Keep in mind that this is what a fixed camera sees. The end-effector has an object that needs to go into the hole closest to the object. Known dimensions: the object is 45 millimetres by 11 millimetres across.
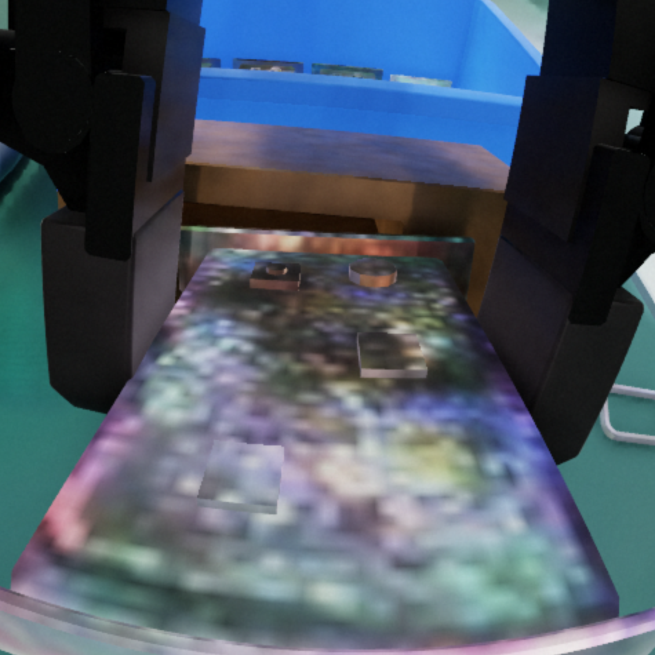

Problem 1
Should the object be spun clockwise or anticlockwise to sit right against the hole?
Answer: clockwise

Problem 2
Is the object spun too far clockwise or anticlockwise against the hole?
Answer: anticlockwise

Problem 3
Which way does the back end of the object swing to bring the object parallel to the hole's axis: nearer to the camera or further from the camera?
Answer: further

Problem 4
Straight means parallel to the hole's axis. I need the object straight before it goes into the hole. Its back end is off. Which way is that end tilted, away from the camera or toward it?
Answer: Toward the camera.

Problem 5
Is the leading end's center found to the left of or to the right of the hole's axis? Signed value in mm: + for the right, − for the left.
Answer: +10.8

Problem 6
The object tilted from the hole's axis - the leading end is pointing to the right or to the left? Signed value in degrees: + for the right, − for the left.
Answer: +1.1

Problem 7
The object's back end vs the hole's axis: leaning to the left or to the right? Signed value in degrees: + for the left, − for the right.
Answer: +1.1

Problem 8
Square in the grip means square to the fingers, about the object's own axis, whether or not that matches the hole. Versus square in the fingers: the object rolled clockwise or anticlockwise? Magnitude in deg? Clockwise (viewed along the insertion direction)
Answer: 6.6° anticlockwise

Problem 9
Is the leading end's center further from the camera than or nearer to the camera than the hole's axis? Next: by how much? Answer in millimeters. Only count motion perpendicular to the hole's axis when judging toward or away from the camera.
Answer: 0.2 mm further

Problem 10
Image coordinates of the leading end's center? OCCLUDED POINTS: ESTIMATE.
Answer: x=325, y=264

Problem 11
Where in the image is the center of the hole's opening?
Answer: x=258, y=242

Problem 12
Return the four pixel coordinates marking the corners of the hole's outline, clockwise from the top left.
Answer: x=122, y=195, x=404, y=221, x=393, y=287, x=124, y=260

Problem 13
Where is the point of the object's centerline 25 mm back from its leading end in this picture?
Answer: x=325, y=346

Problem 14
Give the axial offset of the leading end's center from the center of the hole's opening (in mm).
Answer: 5.1

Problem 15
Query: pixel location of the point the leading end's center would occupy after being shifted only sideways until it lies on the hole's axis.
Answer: x=254, y=255

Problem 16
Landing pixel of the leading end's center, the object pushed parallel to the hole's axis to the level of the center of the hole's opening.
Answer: x=324, y=251

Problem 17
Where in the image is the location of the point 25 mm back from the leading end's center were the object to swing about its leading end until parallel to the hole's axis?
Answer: x=327, y=360
